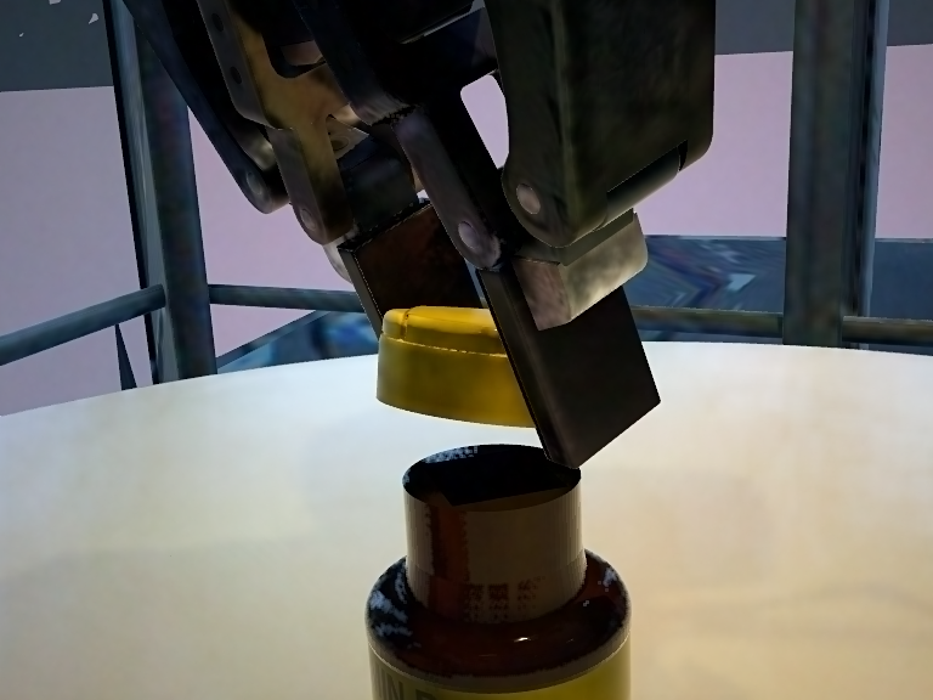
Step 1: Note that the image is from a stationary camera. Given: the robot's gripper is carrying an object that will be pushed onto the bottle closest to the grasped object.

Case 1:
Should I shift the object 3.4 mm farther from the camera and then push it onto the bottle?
No. That move goes the wrong way. Swing the object's rear end 9° left and 10° closer to the camera, pivoting on its leading end. Move the object 3.4 mm closer to the camera. Then guide it straight on.
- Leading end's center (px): (484, 407)
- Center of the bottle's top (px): (491, 475)
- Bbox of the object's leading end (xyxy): [375, 389, 593, 428]
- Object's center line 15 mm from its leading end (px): (494, 325)
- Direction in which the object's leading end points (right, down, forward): [-0.11, 0.99, 0.08]
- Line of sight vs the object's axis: 82°
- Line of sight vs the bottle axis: 68°
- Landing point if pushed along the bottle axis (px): (487, 468)
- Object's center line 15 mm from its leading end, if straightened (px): (480, 326)
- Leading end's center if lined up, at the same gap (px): (488, 413)
